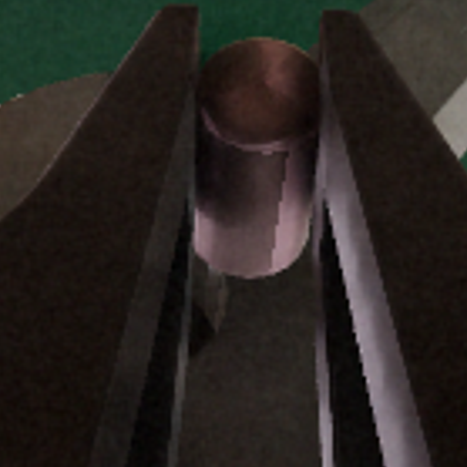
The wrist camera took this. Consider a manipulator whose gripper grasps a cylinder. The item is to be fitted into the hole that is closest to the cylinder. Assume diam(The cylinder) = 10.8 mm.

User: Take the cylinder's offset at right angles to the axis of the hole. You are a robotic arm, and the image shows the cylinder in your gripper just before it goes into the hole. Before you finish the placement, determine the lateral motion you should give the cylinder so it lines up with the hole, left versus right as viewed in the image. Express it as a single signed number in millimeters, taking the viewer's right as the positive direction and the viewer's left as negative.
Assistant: -8.6 mm
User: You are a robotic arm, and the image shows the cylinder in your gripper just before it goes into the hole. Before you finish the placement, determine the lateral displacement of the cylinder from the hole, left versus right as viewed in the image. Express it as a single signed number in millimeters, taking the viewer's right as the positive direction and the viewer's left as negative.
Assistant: +8.6 mm
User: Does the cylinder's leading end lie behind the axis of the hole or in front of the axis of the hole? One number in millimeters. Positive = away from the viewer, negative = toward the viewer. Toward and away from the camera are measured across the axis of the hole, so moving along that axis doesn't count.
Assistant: -0.4
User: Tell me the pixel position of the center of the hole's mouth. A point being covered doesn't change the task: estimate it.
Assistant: (144, 291)
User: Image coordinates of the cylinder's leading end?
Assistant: (246, 225)
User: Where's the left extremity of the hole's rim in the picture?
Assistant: (60, 282)
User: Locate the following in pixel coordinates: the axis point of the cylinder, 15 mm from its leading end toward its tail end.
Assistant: (260, 114)
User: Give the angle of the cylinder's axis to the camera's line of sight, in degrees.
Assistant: 35°
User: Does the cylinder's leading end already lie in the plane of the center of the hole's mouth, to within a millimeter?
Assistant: no
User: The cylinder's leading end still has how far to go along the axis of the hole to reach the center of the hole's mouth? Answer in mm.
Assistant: 12.7 mm
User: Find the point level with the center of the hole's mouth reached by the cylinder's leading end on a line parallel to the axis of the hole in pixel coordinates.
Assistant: (235, 304)
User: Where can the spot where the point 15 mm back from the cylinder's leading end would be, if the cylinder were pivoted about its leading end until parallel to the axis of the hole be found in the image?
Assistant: (261, 118)
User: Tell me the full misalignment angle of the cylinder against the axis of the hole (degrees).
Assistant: 2°
